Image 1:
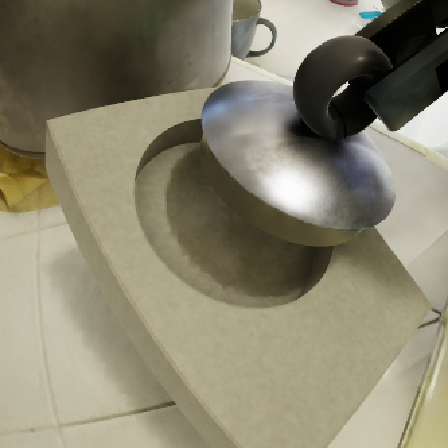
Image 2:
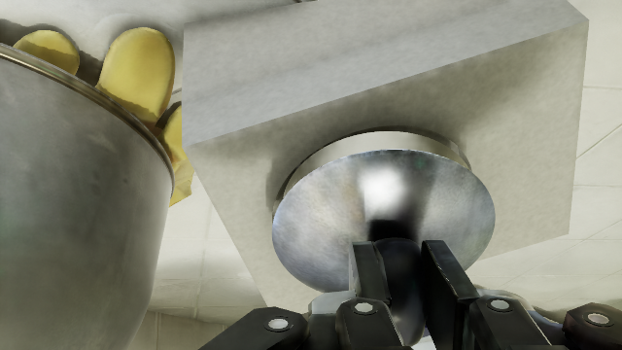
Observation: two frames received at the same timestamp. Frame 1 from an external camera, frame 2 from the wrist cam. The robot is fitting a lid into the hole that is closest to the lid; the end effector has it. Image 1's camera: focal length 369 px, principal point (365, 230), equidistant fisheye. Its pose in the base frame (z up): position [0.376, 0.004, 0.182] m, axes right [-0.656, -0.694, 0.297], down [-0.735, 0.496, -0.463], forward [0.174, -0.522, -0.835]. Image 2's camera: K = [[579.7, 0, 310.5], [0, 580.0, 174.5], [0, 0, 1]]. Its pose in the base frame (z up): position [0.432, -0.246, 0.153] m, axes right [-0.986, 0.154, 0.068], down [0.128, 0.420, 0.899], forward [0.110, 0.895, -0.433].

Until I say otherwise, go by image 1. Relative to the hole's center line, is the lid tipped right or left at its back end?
Left
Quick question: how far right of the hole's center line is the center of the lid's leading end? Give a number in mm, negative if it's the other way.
6.1
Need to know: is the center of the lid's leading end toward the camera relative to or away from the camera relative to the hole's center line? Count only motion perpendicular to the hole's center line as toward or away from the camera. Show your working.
Image 1: leading end at (290, 169), hole at (243, 200)
Image 2: leading end at (378, 207), hole at (374, 208)
Let g be the gap along the axis, d the offset away from image 1's camera, and s the offset to the right in image 1
s ≈ 6.1 mm
In image 1 it looks 19.1 mm out along the axis: 0.67 g + 0.74 d - 0.03 s = 19.1
In image 2 it looks 0.0 mm out along the axis: 0.74 g - 0.64 d - 0.21 s = 0.0
Solving: g = 13.6 mm, d = 13.7 mm
Final answer: Away
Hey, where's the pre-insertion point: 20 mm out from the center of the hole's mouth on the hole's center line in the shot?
(268, 167)
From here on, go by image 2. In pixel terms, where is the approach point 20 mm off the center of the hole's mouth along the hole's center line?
(388, 247)
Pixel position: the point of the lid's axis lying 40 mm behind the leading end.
(392, 302)
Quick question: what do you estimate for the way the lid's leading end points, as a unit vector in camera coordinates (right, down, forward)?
[-0.02, -0.67, 0.74]
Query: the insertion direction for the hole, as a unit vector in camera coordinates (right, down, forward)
[-0.17, -0.66, 0.73]
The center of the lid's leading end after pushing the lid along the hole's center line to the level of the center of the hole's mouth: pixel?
(368, 181)
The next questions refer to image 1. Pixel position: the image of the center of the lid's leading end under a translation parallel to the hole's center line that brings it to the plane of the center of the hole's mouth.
(272, 190)
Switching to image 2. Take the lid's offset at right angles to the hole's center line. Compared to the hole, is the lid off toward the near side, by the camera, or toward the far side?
Toward the near side, 14.9 mm.
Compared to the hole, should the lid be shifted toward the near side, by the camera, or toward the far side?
Toward the far side, 14.9 mm.
